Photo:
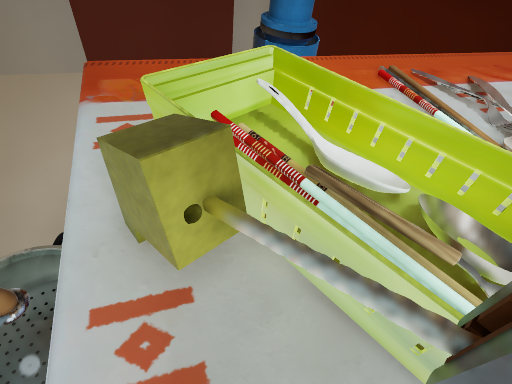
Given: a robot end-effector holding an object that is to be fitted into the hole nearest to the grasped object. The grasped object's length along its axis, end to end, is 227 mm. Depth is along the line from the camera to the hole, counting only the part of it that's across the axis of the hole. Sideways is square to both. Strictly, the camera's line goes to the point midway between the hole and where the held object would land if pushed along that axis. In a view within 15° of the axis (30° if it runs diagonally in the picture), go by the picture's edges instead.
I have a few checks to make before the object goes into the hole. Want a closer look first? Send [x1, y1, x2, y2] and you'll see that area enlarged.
[150, 160, 250, 260]
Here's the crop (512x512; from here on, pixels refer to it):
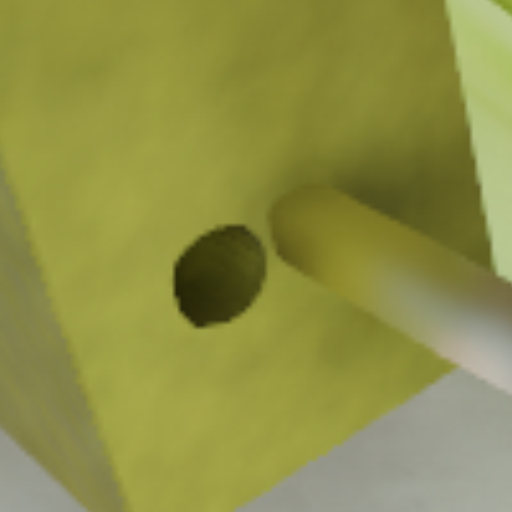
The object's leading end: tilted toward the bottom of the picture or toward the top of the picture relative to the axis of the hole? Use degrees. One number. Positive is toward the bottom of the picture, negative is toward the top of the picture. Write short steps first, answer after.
Leading end at (296, 218)
10 mm back along its center line: (380, 266)
If it were straight, that would be at (380, 264)
The difference has a component of 0.8 px toward the bottom of the picture
At about 15.28 px/mm, that's 0.8 / 15.28 = 0.1 mm
Its rear end leans asin(0.1 / 10) = 1° that way, so its leading end points toward the top of the picture
=> -1
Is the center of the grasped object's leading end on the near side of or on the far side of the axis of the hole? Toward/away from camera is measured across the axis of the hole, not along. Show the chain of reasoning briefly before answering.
Leading end at (296, 218), hole at (219, 276)
Gap along the axis ≈ 1.4 mm
Pushed straight in, it lands at (285, 212)
Its miss has a component of 22.5 px to the far side
Scale that way ≈ 11.32 px/mm
Offset = 22.5 / 11.32 = 2.0 mm
=> Far side
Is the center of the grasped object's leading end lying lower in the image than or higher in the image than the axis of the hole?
Higher
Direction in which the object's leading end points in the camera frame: [-0.67, -0.29, 0.69]
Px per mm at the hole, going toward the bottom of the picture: 14.6
